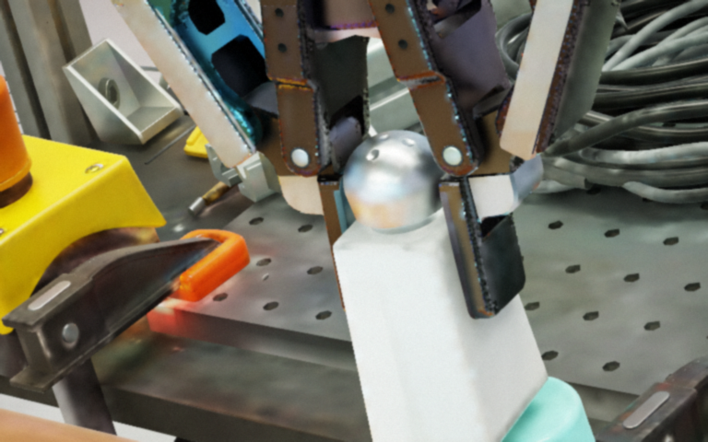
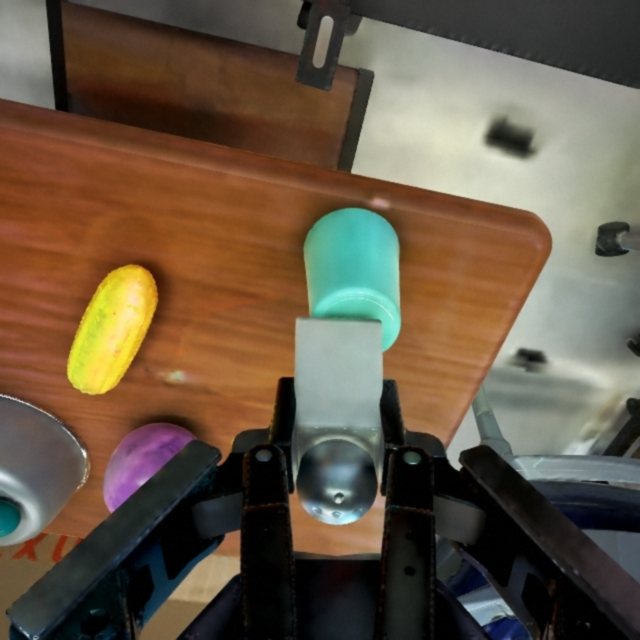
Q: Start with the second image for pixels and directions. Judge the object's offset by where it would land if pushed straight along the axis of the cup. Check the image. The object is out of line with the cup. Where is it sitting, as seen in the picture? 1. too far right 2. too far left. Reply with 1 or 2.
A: 2

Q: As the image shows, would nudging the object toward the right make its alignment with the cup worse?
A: No

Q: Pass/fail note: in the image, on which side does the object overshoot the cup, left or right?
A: Left

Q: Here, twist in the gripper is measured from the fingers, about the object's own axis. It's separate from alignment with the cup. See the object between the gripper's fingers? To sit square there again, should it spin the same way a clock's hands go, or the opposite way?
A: It should spin the opposite way to a clock's hands, by 2°.

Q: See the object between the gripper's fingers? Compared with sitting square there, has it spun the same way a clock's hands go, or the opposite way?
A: It has spun the same way as a clock's hands, by 2°.

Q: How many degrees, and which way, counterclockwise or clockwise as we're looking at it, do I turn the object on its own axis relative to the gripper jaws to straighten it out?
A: 2 degrees counterclockwise

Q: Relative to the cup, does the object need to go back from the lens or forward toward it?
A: Forward toward the lens, 7.8 mm.
